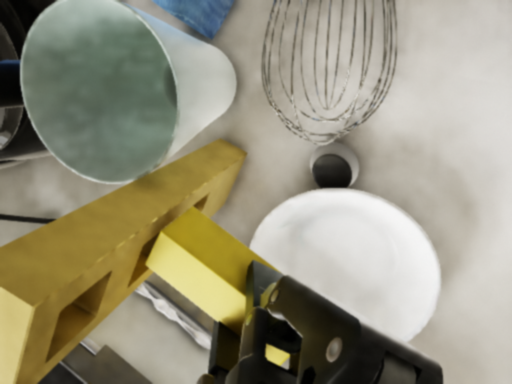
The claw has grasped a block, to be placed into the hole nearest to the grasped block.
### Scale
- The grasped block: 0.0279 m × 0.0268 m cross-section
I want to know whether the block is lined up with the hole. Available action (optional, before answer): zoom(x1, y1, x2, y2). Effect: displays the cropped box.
zoom(100, 120, 340, 360)
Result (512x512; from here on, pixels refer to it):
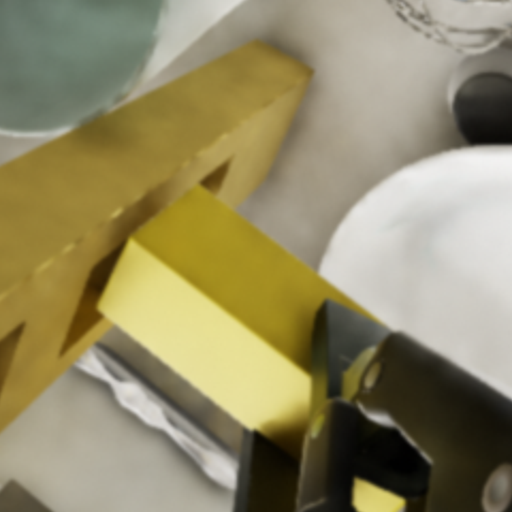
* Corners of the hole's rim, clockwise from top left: (92, 266), (155, 216), (120, 301), (56, 361)
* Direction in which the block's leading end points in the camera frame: [-0.80, -0.59, 0.11]
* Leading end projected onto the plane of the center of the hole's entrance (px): (134, 236)
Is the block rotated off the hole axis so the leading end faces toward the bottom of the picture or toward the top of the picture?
Up
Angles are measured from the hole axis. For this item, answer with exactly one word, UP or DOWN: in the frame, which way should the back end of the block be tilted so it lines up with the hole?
UP
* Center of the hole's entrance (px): (107, 286)
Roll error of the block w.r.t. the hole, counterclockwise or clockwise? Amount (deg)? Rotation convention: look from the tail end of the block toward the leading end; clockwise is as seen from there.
Counterclockwise, 9°
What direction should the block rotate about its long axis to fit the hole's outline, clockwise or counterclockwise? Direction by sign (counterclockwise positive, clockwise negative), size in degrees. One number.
-9
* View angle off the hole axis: 76°
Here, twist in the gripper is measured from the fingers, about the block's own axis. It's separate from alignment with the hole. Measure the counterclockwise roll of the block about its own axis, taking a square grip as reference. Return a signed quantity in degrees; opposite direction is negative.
14
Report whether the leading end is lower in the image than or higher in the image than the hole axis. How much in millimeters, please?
Higher, 13.1 mm
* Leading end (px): (146, 243)
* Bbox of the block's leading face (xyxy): [93, 180, 197, 309]
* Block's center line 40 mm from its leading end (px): (279, 345)
